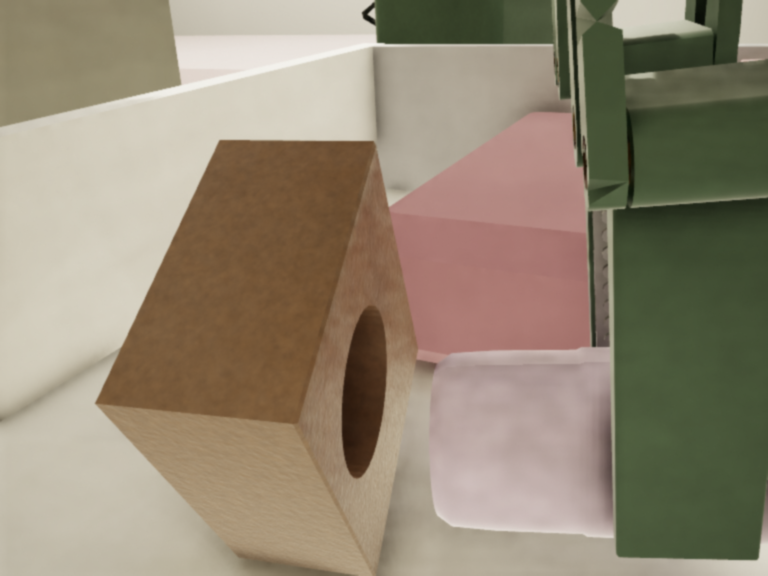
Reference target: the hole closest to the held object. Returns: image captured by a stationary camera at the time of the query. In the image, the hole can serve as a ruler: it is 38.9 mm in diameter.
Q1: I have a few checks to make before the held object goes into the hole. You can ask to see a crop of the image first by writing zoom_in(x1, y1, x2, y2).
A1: zoom_in(240, 166, 650, 576)
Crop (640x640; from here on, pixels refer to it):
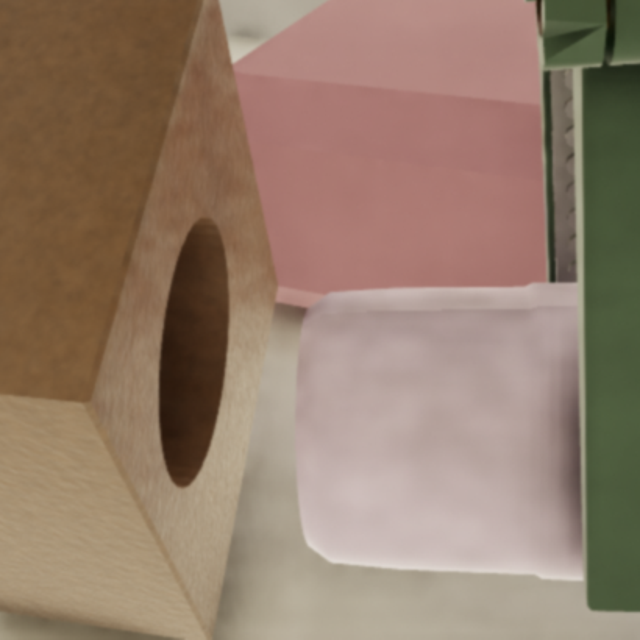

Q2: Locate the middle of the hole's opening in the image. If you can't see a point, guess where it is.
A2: x=197, y=350

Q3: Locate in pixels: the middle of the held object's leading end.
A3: x=311, y=424

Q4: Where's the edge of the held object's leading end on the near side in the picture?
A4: x=294, y=426

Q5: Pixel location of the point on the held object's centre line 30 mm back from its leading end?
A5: x=536, y=427

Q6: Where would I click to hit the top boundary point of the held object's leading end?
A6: x=311, y=300

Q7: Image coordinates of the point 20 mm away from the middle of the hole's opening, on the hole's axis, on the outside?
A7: x=334, y=362

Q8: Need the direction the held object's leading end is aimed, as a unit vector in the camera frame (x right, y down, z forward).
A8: [-0.98, 0.03, 0.20]

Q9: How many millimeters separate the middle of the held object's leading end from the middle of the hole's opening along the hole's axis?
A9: 18 mm

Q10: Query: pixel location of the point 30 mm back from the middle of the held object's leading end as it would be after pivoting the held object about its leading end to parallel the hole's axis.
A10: x=536, y=447

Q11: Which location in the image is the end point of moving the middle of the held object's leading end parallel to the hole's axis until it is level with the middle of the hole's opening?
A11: x=186, y=411

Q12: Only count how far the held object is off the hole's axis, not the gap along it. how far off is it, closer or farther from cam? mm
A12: closer, 3 mm

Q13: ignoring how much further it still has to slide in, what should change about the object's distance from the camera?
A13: make it farther

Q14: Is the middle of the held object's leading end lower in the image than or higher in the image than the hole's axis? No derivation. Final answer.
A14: lower

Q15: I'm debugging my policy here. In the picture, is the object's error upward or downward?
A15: Downward

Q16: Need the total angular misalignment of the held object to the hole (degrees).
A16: 5°
